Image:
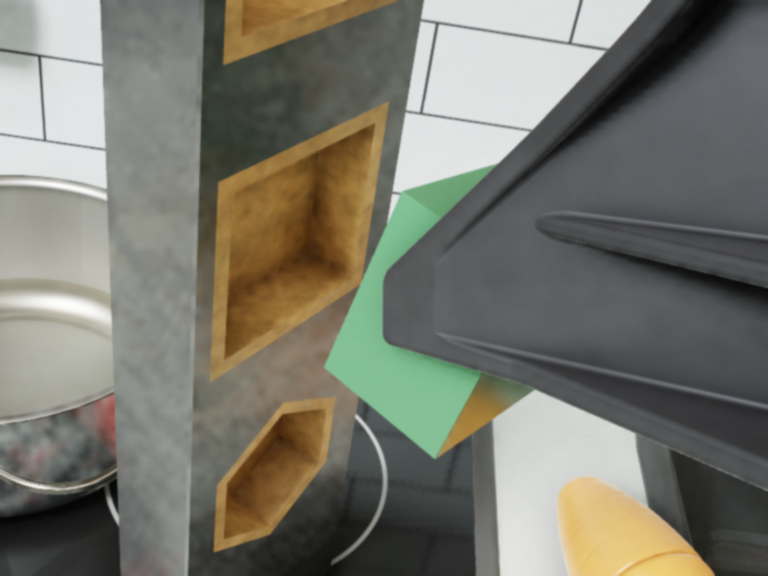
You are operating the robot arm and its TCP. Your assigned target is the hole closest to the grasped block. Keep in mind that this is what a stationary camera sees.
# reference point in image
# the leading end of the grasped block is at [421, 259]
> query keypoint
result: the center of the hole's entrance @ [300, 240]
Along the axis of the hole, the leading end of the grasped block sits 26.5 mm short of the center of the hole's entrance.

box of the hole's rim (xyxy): [224, 122, 375, 360]
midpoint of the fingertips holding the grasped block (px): [444, 281]
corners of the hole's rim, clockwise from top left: [232, 192], [375, 122], [352, 277], [224, 360]
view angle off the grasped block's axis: 69.4 degrees
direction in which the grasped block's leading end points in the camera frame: [-0.74, -0.57, 0.36]
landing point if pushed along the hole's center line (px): [312, 198]
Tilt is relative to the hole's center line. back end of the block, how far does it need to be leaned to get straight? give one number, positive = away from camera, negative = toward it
-3.7°
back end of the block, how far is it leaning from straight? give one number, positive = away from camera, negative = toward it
+3.7°
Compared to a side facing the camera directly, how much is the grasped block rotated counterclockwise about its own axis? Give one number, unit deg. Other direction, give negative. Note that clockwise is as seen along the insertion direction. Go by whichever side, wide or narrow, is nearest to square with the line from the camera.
29.4
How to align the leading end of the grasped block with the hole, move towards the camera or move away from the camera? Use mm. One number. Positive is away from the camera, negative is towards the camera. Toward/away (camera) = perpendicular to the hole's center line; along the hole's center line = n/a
4
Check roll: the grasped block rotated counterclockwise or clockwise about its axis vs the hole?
clockwise
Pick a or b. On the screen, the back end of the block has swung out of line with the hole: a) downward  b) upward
a
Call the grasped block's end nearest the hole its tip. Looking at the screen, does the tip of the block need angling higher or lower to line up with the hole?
Lower
